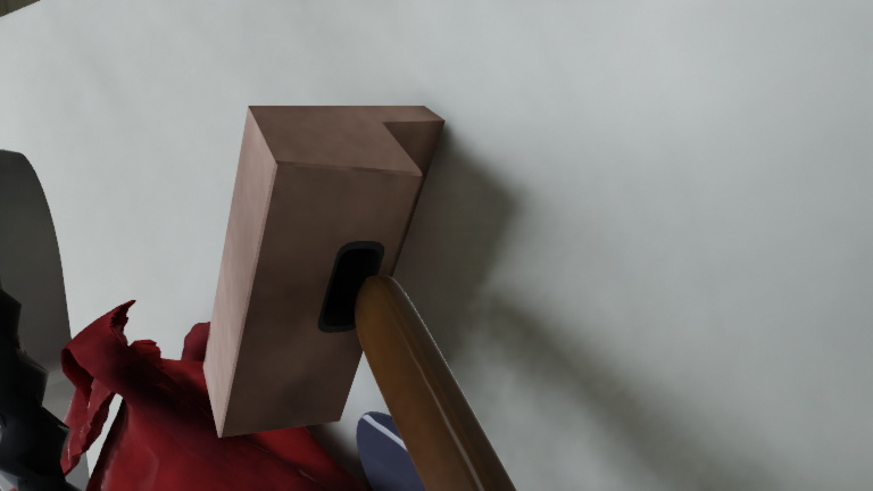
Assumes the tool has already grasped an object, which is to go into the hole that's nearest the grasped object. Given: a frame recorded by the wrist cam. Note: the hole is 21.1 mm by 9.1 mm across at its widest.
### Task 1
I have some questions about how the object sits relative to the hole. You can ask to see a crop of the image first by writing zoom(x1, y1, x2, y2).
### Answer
zoom(260, 141, 610, 491)
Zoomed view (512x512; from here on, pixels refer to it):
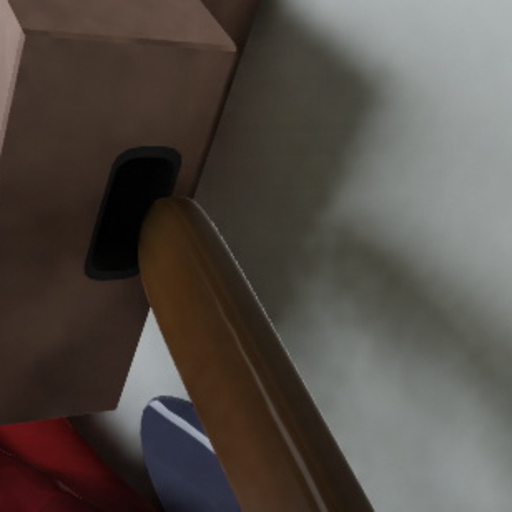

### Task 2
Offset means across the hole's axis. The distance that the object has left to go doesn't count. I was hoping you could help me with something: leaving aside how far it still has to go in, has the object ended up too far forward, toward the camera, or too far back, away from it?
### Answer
back
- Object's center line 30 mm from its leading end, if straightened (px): (239, 366)
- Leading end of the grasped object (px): (157, 215)
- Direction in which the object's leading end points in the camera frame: [-0.40, -0.63, 0.67]

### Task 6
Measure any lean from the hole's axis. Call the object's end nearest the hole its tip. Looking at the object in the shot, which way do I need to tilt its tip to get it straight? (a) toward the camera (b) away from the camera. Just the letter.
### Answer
b

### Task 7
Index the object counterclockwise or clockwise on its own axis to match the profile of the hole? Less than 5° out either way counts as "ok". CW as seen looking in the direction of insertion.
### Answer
ok

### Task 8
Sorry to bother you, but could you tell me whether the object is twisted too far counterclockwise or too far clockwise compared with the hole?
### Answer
Counterclockwise
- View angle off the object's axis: 48.5°
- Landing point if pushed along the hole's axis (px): (154, 211)
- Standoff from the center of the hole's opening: 1 mm
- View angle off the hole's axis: 44.4°

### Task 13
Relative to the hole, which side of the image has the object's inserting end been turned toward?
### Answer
Right
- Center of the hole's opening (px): (131, 216)

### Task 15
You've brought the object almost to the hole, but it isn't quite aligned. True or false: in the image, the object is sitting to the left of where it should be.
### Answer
False

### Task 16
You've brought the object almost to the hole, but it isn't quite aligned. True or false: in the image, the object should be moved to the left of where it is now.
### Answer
True
